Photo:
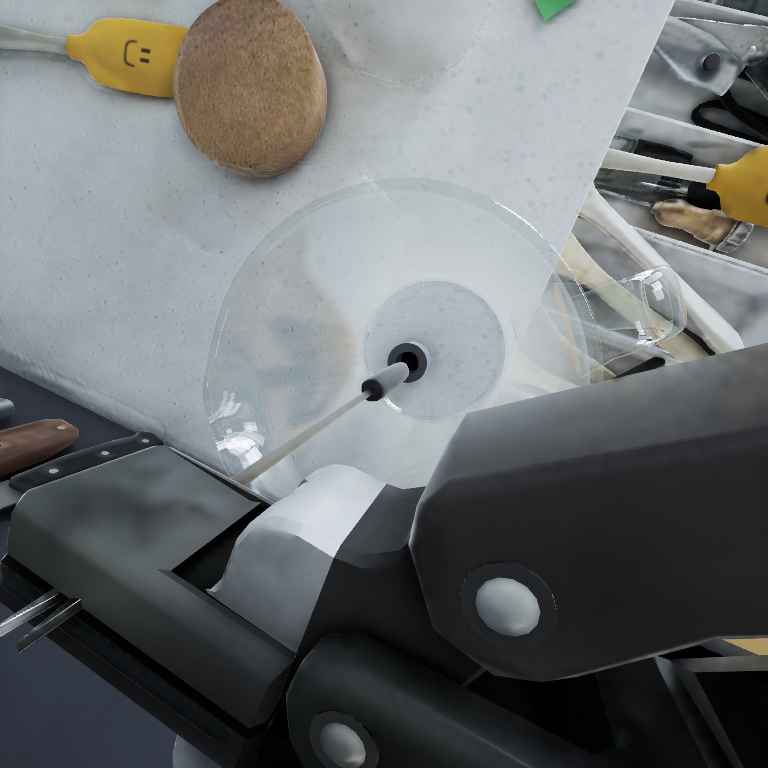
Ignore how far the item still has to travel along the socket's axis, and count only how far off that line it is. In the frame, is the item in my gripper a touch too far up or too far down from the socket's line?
down
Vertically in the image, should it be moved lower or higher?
Higher
